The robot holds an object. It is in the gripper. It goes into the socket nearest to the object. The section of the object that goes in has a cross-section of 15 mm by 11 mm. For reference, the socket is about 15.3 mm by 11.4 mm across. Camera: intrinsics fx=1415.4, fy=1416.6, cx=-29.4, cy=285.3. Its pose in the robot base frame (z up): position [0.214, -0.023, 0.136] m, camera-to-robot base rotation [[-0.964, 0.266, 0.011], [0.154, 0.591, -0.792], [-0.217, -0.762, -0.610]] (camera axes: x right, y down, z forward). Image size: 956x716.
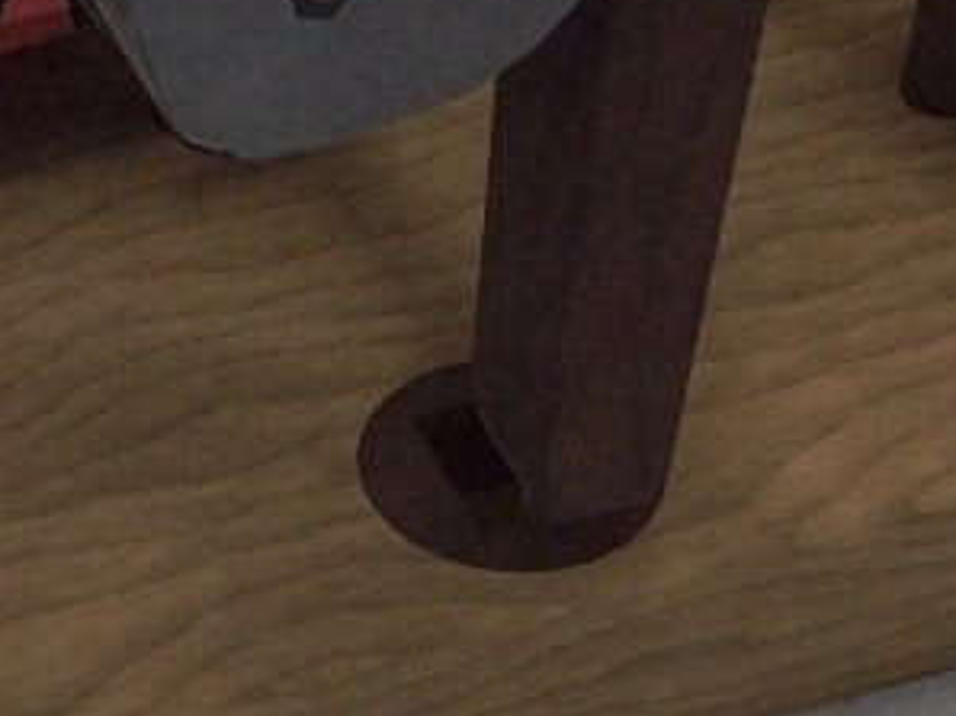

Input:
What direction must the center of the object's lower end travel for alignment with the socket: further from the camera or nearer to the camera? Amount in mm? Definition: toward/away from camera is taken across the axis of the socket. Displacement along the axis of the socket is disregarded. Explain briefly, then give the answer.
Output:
Leading end at (560, 463), socket at (506, 458)
Gap along the axis ≈ 6.8 mm
Pushed straight in, it lands at (557, 514)
Its miss has a component of 51.6 px nearer to the camera
Scale that way ≈ 7.89 px/mm
Offset = 51.6 / 7.89 = 6.5 mm
So: 6.5 mm further
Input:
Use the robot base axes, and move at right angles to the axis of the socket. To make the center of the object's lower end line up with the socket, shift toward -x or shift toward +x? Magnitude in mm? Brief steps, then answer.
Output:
Move to the right ≈ -4.7 mm, along [-0.89, 0.46, 0.00]
Move further from the camera ≈ 6.5 mm, along [-0.46, -0.89, 0.00]
x: -4.7 × -0.89 + 6.5 × -0.46 = 1.2 mm
So: 1.2 mm +x
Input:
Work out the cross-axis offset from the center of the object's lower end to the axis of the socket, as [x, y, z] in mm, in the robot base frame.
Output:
[1.1, -7.9, 0.0]
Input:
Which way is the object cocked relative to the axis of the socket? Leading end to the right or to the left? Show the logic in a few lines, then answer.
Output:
Leading end at (560, 463)
30 mm back along its center line: (599, 189)
If it were straight, that would be at (574, 195)
The difference has a component of 24.5 px to the right
At about 14.23 px/mm, that's 24.5 / 14.23 = 1.7 mm
Its rear end leans asin(1.7 / 30) = 3° that way, so its leading end points to the left
So: Left
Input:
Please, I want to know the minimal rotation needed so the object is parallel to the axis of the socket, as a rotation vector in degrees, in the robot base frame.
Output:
[0, 4, 0]
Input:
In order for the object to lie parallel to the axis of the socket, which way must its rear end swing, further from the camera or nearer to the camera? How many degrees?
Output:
2 deg nearer
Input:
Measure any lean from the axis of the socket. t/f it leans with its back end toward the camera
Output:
false
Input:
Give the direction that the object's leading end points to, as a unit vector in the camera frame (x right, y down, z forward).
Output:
[0.15, 0.78, 0.61]
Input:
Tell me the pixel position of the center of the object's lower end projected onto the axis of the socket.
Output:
(507, 408)
